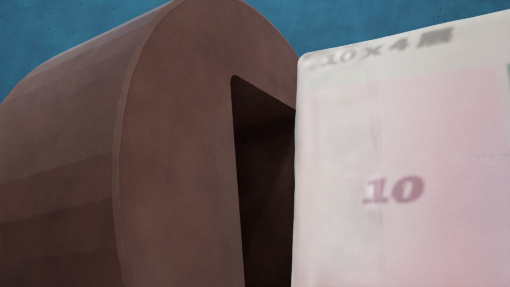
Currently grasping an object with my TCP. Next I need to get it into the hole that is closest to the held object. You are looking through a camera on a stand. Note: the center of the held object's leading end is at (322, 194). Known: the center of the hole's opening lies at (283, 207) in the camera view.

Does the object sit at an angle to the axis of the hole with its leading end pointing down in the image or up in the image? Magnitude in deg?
Up, 7 degrees
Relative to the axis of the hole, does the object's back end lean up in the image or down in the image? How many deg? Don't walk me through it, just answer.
Down, 7 degrees
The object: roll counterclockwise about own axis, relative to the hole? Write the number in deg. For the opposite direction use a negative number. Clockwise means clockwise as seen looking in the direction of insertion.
-6
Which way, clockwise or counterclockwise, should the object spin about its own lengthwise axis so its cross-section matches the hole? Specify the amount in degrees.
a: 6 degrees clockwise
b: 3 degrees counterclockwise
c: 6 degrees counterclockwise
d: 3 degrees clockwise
c
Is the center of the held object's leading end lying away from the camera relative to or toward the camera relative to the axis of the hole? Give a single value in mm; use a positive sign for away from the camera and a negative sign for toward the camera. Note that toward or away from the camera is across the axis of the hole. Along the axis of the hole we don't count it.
+1.7
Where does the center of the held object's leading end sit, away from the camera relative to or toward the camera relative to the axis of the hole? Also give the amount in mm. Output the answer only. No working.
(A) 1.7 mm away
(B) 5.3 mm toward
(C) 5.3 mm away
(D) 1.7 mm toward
A
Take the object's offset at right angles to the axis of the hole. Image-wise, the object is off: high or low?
High
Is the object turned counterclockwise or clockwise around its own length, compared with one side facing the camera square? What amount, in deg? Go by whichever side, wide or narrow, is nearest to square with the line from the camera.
Clockwise, 14 degrees
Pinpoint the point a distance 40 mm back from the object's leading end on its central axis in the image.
(462, 186)
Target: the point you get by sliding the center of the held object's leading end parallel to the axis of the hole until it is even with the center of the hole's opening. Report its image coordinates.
(284, 201)
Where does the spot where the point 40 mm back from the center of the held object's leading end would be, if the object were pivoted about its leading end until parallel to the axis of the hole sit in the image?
(460, 169)
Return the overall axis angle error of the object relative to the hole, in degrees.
7 degrees
